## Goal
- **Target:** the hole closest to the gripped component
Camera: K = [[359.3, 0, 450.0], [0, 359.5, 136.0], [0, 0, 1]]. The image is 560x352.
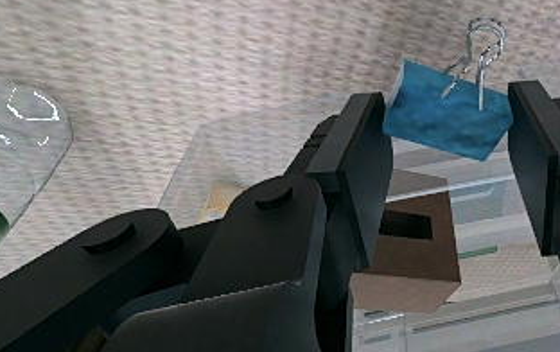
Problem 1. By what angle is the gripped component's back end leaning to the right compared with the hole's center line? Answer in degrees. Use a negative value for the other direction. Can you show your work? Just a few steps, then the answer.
Leading end at (434, 137)
30 mm back along its center line: (487, 41)
If it were straight, that would be at (486, 40)
The difference has a component of 1.0 px to the right
At about 4.65 px/mm, that's 1.0 / 4.65 = 0.2 mm
Its back end leans asin(0.2 / 30) = 0° that way
Answer: 0
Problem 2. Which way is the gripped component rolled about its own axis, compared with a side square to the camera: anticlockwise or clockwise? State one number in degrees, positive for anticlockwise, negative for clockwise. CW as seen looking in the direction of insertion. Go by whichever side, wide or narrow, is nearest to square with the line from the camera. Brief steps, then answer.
Across its leading end, its midline runs from (381, 121) to (481, 151)
Square to the camera, that would run from (386, 110) to (481, 163)
So it's rolled about 20° anticlockwise
Answer: +20
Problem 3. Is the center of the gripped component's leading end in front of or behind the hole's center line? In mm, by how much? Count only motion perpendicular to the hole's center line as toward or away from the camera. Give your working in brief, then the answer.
Leading end at (434, 137), hole at (397, 223)
Gap along the axis ≈ 65.7 mm
Pushed straight in, it lands at (367, 258)
Its miss has a component of 44.8 px toward the viewer
Scale that way ≈ 2.2 px/mm
Offset = 44.8 / 2.2 = 20.4 mm
Answer: In front, 20.4 mm
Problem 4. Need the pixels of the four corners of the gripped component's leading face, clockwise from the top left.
(383, 110), (480, 139), (483, 163), (380, 134)
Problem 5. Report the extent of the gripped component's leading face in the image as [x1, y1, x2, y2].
[380, 110, 483, 163]
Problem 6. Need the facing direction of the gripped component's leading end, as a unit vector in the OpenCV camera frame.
[-0.41, 0.69, 0.60]
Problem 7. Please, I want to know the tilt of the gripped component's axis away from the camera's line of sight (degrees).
52°
